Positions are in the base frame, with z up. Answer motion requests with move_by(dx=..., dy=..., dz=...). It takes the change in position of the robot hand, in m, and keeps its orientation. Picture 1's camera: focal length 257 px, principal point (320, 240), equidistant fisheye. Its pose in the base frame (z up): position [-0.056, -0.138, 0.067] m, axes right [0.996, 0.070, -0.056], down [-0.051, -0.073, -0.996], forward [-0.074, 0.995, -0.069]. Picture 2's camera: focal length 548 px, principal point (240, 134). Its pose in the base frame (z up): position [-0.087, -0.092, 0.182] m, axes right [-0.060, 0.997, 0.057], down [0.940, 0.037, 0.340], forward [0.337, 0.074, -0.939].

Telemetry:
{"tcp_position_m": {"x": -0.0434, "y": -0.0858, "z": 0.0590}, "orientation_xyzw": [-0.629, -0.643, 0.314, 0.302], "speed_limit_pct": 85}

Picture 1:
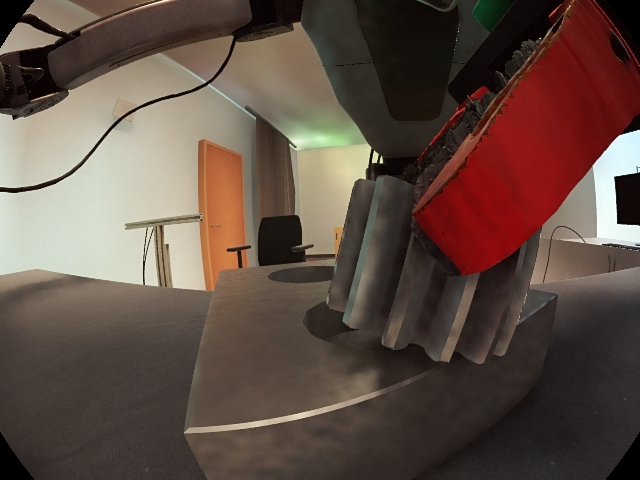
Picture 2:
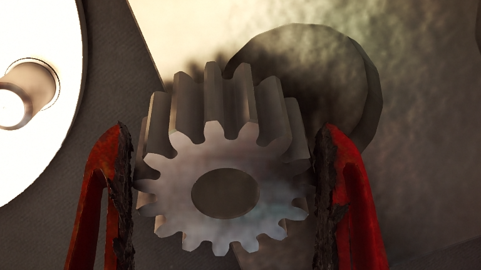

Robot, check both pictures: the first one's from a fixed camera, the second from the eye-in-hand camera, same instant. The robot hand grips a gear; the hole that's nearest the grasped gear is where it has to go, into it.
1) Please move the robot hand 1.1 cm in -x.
move_by(dx=-0.0110, dy=0.0000, dz=0.0000)
